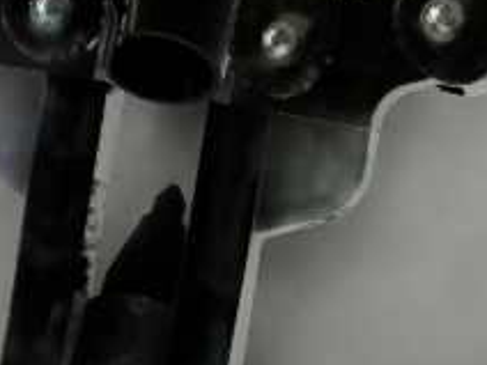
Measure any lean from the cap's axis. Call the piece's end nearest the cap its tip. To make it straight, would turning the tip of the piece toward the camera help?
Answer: Yes

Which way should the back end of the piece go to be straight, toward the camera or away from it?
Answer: Away from the camera, by 8°.

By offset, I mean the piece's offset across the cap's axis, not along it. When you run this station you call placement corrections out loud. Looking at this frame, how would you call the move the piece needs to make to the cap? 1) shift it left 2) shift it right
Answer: 1
